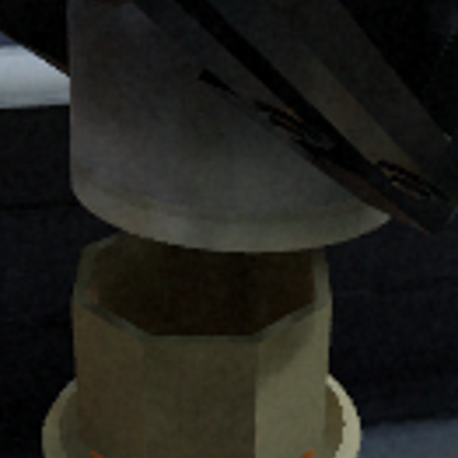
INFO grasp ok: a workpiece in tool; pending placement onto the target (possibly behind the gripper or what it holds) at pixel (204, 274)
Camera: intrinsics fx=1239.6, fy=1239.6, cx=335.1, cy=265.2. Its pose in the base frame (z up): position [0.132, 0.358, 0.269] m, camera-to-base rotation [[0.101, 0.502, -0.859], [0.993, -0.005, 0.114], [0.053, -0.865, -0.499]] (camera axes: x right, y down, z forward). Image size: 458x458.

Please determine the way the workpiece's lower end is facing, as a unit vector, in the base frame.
[0.05, -0.03, -1.00]

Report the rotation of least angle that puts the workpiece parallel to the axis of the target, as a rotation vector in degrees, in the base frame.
[1, 3, 0]

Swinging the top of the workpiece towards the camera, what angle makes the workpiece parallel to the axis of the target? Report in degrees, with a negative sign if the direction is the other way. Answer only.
3

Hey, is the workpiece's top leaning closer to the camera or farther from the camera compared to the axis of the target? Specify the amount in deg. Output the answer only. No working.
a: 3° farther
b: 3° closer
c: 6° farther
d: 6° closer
a

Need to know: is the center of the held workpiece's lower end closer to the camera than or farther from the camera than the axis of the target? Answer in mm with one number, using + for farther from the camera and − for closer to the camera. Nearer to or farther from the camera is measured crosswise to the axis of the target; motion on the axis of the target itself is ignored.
3.8

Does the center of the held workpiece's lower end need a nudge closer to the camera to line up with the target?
yes

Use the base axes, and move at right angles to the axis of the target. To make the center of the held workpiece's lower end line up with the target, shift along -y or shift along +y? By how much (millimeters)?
-y, 3.5 mm

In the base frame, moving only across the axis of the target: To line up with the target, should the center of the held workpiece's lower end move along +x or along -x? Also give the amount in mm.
+x, 3.7 mm
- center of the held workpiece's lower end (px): x=239, y=182
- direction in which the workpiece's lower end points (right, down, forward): [-0.07, 0.89, 0.45]
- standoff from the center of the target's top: 8.4 mm
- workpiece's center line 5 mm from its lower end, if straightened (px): x=239, y=135
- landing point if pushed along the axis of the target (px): x=237, y=256
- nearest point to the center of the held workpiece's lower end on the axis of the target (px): x=204, y=199
